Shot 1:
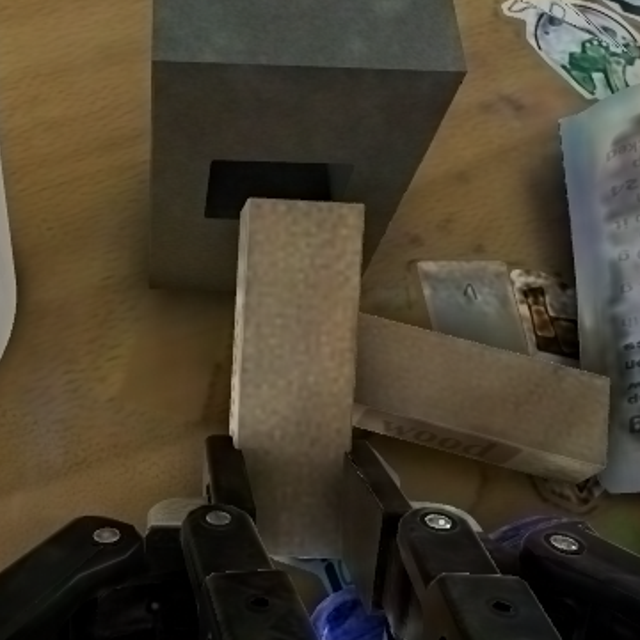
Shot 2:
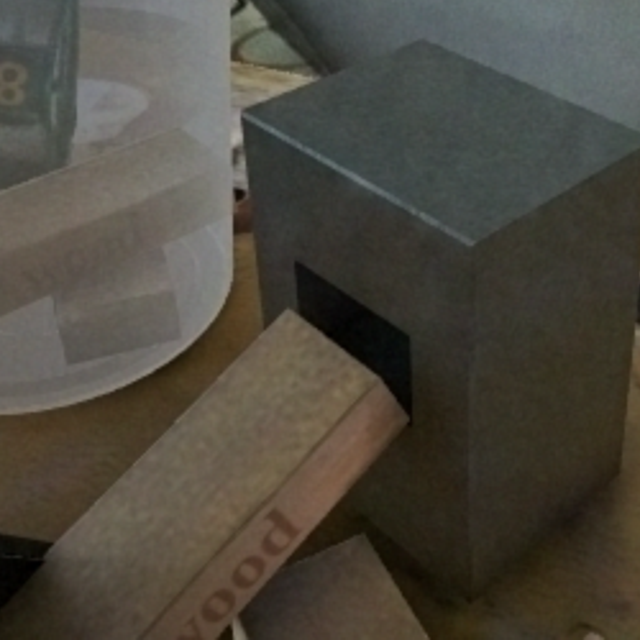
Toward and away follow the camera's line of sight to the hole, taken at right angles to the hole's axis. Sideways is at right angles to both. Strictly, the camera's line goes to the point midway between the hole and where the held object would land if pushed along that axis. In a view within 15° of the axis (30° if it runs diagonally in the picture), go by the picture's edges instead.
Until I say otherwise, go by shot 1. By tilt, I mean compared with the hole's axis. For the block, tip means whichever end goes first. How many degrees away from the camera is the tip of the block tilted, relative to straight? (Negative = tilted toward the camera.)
-24°
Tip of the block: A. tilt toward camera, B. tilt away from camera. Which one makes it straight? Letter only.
B
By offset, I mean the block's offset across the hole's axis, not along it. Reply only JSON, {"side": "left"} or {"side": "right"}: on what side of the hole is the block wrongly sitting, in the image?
{"side": "right"}
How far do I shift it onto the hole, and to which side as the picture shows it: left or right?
5.1 mm to the left
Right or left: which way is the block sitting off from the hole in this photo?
right
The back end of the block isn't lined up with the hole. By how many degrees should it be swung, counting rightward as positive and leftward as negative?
+7°
